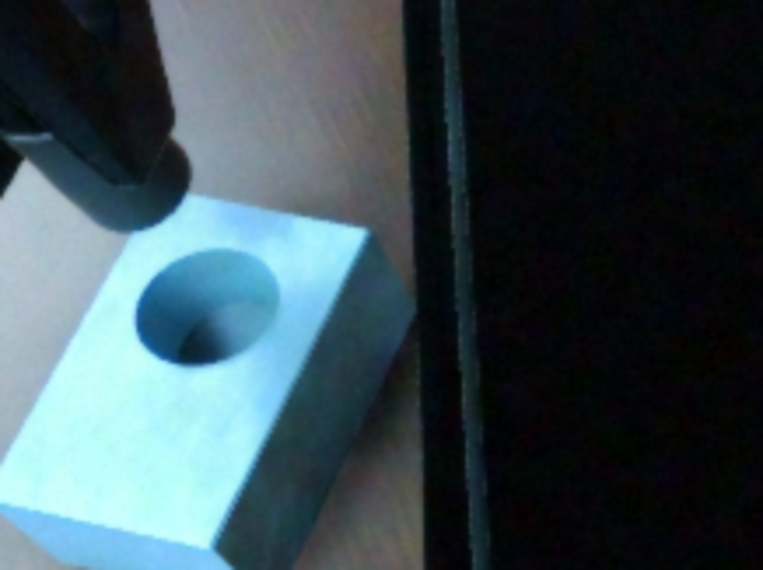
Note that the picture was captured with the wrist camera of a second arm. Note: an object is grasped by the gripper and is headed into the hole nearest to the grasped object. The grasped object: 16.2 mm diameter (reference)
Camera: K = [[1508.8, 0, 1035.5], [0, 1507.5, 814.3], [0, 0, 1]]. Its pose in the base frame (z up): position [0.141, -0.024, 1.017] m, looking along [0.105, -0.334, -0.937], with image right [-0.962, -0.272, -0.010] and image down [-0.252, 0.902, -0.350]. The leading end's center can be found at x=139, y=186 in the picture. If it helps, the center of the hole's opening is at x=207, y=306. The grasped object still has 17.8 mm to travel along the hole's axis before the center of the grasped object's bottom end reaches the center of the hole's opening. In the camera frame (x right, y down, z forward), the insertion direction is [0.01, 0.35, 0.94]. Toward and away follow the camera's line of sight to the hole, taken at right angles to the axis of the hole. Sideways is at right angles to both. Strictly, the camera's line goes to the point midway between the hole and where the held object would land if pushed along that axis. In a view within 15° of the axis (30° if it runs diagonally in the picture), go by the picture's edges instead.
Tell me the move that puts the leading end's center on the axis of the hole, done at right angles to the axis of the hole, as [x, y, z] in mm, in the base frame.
[-3.0, 5.6, 0.0]
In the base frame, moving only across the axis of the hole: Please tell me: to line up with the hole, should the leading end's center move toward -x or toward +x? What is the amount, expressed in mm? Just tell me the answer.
-x, 3.0 mm
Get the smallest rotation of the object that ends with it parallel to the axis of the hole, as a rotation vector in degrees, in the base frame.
[6, -3, 0]
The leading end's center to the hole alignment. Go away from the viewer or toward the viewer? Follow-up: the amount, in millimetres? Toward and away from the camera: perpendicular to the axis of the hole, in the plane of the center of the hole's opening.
toward, 5.7 mm
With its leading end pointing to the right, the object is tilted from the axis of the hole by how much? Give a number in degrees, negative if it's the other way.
+7
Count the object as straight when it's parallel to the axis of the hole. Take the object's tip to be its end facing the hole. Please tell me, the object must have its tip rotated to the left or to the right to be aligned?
To the left.
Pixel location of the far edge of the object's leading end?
x=112, y=151
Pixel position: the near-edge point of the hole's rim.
x=242, y=352
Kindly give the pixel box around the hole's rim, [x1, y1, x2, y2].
[135, 249, 279, 366]
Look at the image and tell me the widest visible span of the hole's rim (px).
150 px
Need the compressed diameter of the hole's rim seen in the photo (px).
111 px
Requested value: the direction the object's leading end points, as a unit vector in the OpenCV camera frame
[0.10, 0.26, 0.96]
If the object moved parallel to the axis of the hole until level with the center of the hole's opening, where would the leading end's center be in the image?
x=206, y=273
